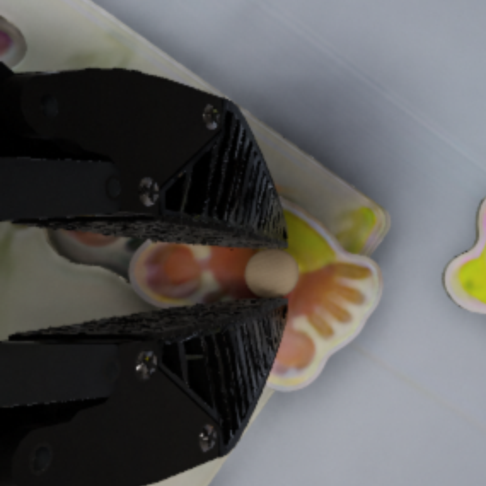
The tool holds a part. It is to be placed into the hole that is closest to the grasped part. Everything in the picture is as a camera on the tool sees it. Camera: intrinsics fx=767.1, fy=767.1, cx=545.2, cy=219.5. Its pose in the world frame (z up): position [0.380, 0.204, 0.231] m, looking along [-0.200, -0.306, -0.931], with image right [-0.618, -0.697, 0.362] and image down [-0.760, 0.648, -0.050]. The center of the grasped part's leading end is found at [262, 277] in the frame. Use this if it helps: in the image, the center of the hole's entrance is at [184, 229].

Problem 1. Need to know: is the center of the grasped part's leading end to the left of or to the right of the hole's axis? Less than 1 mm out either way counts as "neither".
Right

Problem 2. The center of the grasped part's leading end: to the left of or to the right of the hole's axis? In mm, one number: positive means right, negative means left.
+19.6

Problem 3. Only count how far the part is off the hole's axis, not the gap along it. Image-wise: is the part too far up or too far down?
Too far down

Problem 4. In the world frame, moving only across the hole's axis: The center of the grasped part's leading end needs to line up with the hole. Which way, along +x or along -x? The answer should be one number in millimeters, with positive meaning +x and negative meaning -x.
+22.6

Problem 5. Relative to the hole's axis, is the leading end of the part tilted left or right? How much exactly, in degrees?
0 degrees

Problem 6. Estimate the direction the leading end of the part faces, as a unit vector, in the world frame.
[0.00, 0.00, -1.00]

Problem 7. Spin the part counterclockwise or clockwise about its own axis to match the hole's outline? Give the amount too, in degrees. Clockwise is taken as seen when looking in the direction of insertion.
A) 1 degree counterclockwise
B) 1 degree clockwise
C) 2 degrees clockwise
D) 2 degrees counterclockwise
D
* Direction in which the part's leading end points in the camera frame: [-0.36, 0.05, 0.93]

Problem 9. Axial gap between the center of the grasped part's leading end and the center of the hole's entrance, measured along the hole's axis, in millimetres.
Can't tell exactly when looking along the axis: probably 0 to 17 mm. A look from the side would settle it.
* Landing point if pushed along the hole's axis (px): [262, 277]
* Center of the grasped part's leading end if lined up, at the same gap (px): [183, 228]
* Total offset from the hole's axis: 23.5 mm
